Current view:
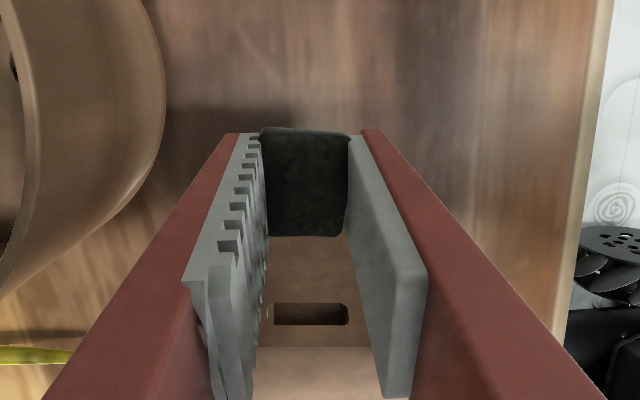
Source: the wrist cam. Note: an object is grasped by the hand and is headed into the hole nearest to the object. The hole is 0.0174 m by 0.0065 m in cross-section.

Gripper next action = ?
Move the object 1.8 mm to the right and 4.2 mm toward the viewer. Then slide it straight in.
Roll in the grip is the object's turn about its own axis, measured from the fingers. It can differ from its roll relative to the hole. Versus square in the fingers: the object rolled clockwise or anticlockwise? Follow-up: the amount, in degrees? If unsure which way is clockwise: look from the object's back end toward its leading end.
1° clockwise
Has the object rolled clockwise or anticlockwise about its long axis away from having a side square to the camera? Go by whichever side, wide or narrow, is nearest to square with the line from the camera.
anticlockwise
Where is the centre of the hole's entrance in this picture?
[307, 313]
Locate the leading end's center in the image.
[302, 234]
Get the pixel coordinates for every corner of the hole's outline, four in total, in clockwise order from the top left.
[267, 302], [346, 302], [350, 325], [265, 325]
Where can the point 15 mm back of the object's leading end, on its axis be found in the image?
[306, 165]
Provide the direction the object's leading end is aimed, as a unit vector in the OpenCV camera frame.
[-0.07, 0.89, 0.46]
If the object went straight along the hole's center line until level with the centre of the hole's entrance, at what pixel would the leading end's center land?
[300, 299]
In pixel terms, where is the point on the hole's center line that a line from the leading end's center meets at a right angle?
[311, 247]
